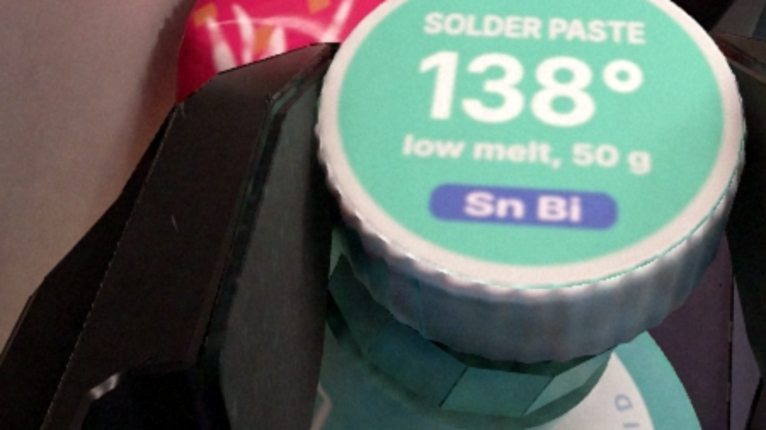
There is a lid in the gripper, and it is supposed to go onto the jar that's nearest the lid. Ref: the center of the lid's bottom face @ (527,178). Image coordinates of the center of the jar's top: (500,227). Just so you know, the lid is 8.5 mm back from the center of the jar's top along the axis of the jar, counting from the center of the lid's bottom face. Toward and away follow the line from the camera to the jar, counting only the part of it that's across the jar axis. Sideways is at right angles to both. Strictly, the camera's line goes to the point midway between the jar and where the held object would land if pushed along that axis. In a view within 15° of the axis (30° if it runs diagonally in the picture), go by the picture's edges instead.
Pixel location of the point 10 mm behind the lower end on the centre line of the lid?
(529,113)
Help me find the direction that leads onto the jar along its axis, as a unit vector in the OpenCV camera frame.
[-0.34, 0.69, 0.64]
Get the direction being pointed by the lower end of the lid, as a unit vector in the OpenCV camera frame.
[0.01, 0.69, 0.73]
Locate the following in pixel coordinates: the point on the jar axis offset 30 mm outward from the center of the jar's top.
(628,24)
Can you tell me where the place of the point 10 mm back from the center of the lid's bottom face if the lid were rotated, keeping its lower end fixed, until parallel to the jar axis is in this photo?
(568,112)
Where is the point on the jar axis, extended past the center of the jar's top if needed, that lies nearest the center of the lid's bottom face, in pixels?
(531,178)
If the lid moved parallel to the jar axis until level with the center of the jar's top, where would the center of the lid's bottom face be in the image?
(496,227)
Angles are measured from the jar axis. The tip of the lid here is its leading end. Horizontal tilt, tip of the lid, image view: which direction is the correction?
Left
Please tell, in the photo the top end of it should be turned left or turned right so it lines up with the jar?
right
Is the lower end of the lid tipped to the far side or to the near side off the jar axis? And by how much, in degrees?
Far side, 13 degrees
